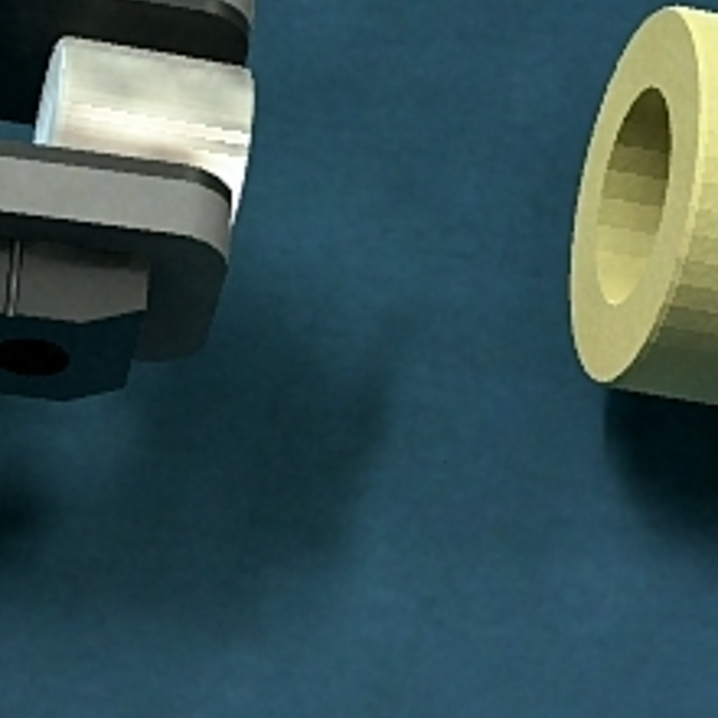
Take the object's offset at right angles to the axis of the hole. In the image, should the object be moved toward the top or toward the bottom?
Top
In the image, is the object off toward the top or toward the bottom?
Bottom
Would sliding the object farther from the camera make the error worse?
Yes
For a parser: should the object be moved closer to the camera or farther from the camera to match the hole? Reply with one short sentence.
It should be moved closer to the camera.
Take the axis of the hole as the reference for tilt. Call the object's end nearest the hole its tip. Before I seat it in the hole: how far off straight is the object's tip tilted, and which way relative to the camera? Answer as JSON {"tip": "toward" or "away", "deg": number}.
{"tip": "toward", "deg": 3}
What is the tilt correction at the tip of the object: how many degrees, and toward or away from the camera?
3° away from the camera
